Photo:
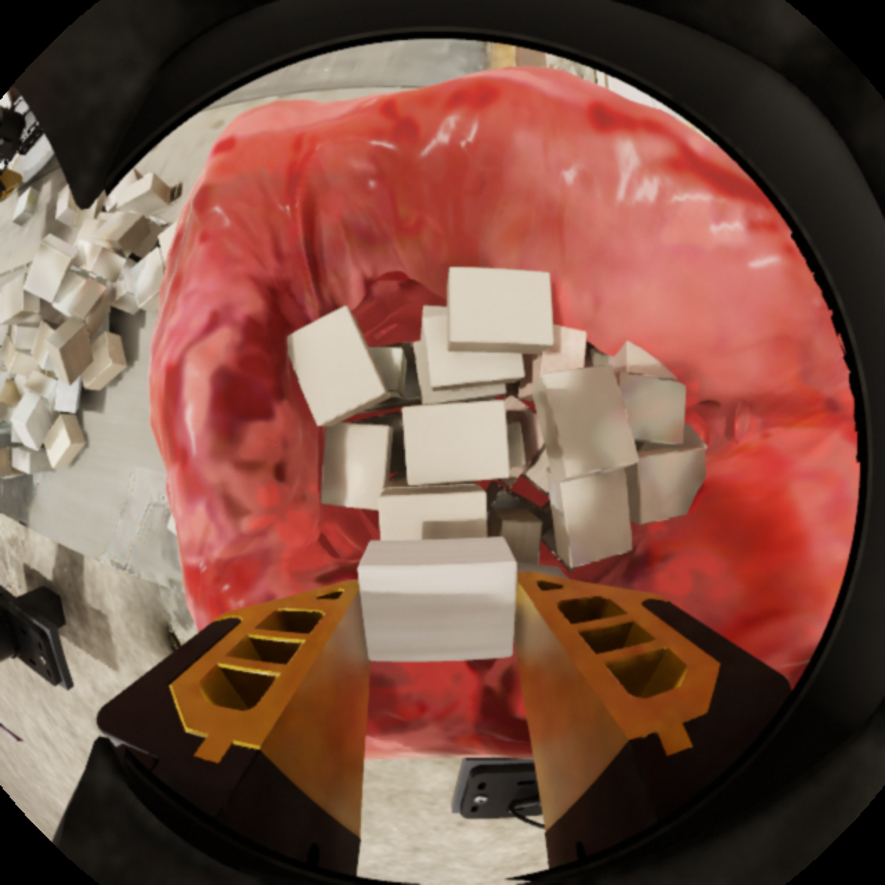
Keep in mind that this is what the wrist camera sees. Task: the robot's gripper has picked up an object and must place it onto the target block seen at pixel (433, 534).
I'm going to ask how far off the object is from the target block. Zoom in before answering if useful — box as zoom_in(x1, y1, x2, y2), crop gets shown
zoom_in(320, 470, 530, 680)
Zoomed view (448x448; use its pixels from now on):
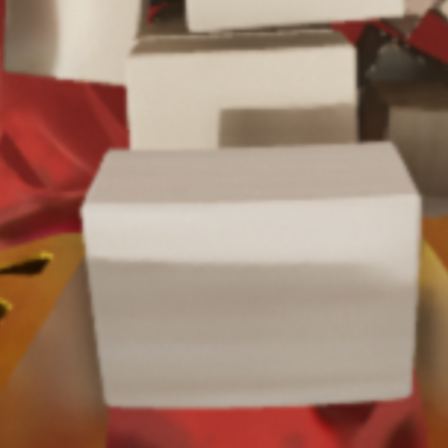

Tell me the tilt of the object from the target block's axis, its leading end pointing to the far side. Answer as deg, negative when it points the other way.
-4

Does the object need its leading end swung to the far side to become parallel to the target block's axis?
Yes

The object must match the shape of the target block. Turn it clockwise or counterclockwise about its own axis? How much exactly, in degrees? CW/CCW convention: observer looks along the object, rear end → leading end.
Counterclockwise, 1 deg

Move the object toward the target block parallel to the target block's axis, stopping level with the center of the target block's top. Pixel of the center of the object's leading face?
(250, 183)

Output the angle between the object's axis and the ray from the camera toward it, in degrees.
27 deg

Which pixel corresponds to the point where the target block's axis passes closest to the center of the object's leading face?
(245, 189)

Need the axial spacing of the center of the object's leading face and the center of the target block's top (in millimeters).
24.7 mm

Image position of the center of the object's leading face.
(253, 243)

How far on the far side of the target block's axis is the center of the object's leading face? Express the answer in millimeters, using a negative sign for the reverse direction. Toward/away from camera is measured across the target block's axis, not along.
7.6

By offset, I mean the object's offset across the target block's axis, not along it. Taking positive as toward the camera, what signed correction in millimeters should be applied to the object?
+7.6 mm

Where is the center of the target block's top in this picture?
(244, 137)

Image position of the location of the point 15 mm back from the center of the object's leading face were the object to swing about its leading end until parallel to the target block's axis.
(256, 295)

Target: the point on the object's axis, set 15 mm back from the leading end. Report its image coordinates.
(254, 303)

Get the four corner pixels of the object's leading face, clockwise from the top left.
(106, 148), (394, 139), (388, 323), (124, 331)

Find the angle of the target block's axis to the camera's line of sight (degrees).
15 deg
